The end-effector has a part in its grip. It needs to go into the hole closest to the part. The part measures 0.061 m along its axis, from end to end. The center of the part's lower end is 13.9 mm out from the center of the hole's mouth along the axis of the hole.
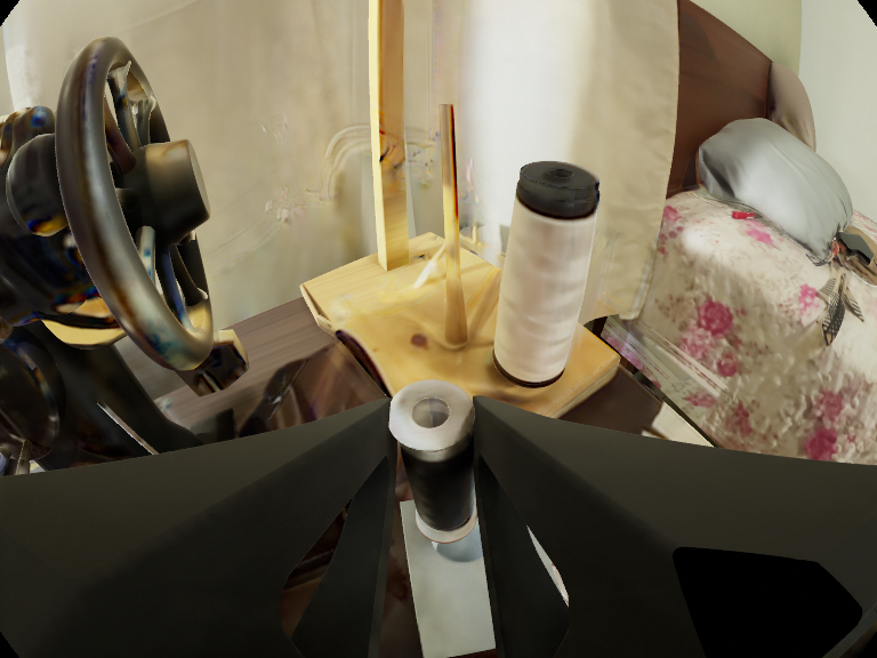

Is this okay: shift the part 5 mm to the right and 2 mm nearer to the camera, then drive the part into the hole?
Yes. It's already straight, so go ahead.
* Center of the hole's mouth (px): (463, 533)
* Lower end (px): (446, 517)
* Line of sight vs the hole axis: 18°
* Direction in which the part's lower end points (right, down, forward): [0.08, 0.76, 0.65]
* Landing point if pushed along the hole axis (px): (448, 530)
